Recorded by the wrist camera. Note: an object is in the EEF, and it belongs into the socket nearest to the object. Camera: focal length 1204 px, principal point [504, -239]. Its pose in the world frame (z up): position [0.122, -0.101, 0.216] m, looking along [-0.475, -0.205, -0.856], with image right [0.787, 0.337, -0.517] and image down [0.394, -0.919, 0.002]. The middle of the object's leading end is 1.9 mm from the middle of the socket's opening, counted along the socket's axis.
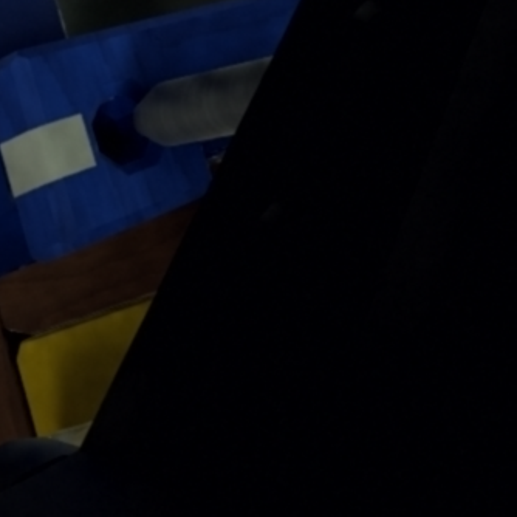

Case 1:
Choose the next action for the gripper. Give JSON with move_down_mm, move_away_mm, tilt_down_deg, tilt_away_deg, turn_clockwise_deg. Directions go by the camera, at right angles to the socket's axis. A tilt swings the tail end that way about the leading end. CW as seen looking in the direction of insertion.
{"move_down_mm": 0.0, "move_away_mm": -0.3, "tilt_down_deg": -7, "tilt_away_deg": 5, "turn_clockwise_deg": 0}
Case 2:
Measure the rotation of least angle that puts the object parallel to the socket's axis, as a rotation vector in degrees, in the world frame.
[-3, 3, 8]
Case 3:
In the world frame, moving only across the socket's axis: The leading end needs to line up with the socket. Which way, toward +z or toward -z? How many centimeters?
0.03 cm +z
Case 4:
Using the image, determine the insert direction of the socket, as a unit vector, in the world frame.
[-0.67, -0.74, 0.00]
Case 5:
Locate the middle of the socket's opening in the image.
[128, 125]
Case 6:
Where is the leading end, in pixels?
[143, 118]
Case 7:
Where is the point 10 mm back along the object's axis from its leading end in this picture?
[208, 104]
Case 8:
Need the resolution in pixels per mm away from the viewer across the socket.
8.4
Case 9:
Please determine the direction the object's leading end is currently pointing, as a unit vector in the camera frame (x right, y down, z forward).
[-0.78, 0.29, 0.56]
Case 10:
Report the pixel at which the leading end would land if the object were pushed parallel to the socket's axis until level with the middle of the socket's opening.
[130, 124]
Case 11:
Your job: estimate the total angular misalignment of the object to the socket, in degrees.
9
